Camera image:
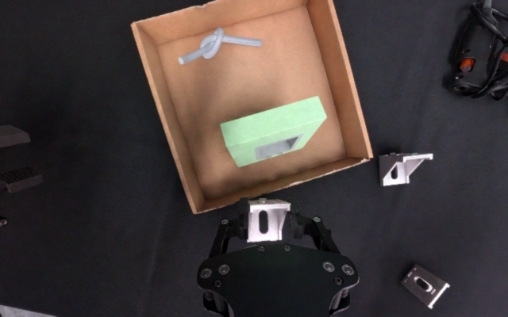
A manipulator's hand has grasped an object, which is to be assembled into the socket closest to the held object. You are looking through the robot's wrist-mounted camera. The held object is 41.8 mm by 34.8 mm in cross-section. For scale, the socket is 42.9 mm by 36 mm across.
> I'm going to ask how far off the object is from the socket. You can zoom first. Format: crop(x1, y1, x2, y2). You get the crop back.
crop(150, 100, 330, 280)
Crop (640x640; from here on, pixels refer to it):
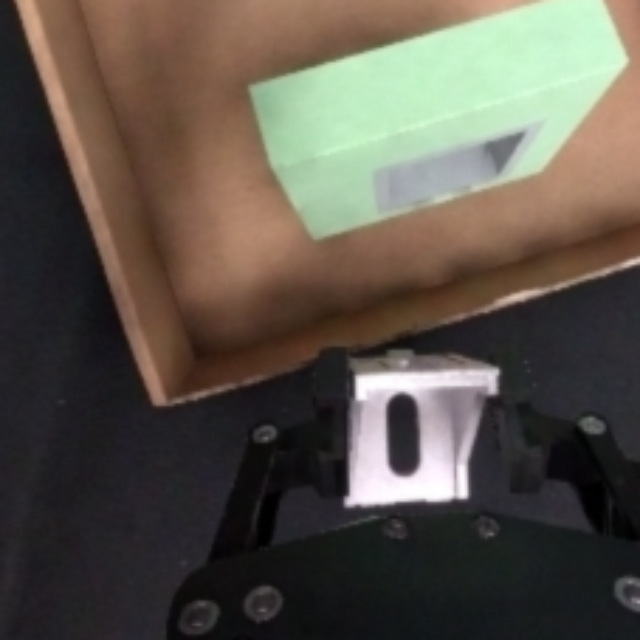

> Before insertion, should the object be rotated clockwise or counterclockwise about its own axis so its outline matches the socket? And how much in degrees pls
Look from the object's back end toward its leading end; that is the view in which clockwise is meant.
Counterclockwise, 8°

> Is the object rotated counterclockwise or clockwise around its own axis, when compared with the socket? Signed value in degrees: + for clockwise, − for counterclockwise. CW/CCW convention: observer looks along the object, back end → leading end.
8

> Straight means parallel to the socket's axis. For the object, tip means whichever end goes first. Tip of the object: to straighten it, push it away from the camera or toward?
Away

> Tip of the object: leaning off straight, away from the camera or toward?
Toward

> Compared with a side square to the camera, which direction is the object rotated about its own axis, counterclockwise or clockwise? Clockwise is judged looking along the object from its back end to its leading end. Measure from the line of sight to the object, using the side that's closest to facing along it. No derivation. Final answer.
Clockwise

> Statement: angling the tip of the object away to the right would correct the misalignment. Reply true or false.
false

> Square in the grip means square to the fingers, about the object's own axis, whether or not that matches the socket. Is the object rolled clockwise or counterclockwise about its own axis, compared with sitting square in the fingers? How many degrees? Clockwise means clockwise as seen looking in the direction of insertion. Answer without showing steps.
Clockwise, 9°
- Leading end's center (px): (410, 354)
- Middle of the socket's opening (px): (450, 174)
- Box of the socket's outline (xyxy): [388, 129, 527, 209]
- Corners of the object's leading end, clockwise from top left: (385, 350), (412, 348), (440, 359), (408, 360)
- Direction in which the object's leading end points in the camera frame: [-0.03, -0.99, 0.12]
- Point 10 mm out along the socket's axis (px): (462, 207)
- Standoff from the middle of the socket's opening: 43.3 mm
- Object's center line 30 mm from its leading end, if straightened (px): (446, 469)
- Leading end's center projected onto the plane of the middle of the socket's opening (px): (363, 201)
